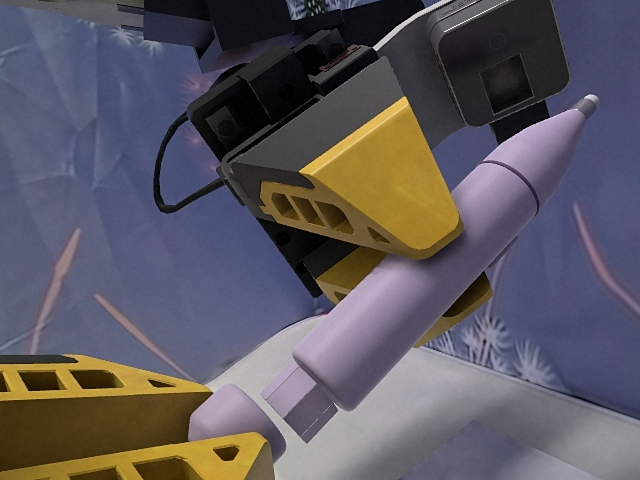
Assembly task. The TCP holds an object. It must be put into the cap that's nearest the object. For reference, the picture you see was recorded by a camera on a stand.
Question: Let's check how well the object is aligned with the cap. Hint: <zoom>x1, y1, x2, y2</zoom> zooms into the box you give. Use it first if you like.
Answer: <zoom>180, 210, 430, 460</zoom>
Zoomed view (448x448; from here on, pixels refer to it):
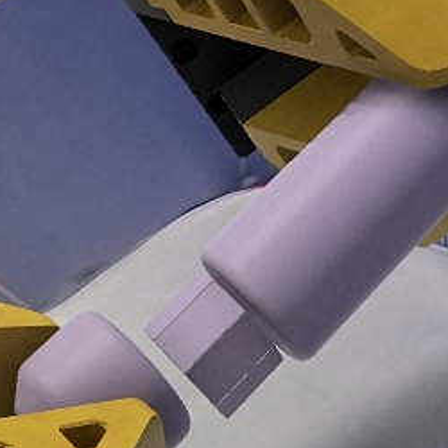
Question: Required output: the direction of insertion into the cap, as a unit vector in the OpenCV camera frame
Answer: [-0.69, 0.60, -0.41]
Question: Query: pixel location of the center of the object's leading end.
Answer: [184, 374]
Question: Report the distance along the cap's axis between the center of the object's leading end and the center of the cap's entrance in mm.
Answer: 4.3 mm
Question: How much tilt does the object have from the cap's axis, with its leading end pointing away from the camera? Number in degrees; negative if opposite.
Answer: 9
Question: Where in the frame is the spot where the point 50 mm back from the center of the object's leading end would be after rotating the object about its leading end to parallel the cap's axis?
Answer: [409, 145]
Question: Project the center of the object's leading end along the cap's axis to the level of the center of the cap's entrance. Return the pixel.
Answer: [161, 397]
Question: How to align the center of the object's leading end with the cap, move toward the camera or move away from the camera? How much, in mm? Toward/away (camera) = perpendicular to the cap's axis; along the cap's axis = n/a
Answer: Toward, 4.8 mm
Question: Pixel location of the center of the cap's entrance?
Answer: [139, 365]
